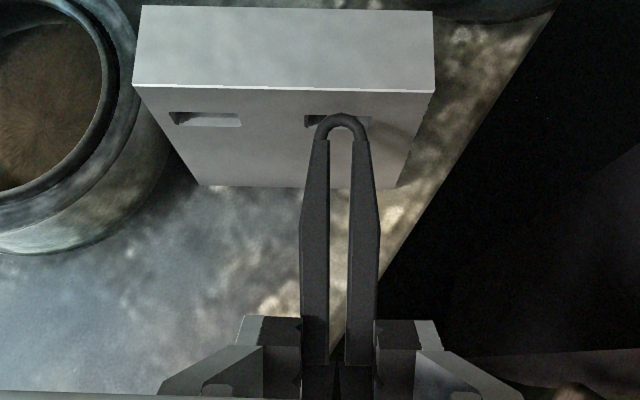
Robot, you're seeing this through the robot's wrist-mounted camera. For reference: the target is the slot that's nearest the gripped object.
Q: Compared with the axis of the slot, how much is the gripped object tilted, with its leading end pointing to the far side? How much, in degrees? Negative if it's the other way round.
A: 0
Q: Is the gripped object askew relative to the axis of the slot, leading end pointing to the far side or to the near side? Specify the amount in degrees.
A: 0 degrees
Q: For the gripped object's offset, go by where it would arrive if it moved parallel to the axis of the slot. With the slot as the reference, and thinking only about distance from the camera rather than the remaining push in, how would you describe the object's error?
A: Closer to the camera than the target
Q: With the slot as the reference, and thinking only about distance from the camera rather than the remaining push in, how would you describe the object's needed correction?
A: Further from the camera
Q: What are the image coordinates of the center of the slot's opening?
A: (338, 122)
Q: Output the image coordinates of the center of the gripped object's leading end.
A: (341, 113)
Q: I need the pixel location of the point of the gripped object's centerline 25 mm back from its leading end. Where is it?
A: (339, 195)
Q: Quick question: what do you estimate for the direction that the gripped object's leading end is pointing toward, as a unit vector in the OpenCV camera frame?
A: [0.03, -0.96, 0.28]
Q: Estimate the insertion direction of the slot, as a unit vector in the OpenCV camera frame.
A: [0.03, -0.96, 0.28]
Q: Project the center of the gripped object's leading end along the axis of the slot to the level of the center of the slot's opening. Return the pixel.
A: (341, 106)
